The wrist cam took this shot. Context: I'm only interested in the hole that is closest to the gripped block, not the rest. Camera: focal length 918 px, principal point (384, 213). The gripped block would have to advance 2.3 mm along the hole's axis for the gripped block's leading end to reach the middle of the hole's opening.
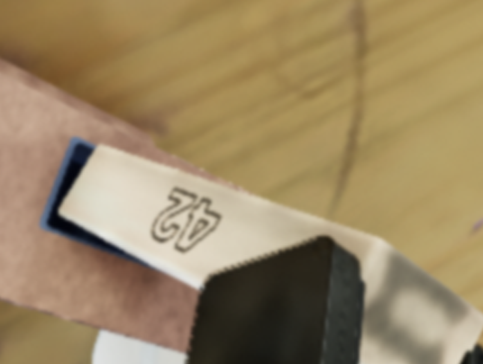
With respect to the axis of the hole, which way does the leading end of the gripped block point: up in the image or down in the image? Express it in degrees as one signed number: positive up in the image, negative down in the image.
+7.3

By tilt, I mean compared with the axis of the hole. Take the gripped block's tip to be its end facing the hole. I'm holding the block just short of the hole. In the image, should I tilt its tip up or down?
Down

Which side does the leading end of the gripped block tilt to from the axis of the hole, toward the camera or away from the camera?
away

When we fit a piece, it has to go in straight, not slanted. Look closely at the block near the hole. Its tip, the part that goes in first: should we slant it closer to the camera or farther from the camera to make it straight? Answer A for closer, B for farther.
A

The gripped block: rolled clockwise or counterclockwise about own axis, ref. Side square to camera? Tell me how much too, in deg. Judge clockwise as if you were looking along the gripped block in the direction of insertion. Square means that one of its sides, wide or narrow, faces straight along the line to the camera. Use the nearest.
6.7° clockwise

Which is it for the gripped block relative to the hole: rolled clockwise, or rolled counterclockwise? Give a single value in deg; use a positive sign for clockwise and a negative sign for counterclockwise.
+7.5

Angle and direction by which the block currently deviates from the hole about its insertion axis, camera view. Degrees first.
7.5° clockwise

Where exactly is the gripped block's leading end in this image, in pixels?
(131, 209)

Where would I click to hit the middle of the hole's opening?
(124, 208)

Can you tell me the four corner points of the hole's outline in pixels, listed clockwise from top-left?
(77, 141), (193, 193), (166, 270), (44, 225)

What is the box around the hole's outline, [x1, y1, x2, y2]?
[44, 141, 193, 270]

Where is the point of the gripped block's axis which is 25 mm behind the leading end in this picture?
(203, 240)

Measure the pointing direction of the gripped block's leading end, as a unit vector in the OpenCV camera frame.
[-0.67, -0.20, 0.72]

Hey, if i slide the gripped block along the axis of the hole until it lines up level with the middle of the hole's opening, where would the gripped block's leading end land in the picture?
(124, 208)
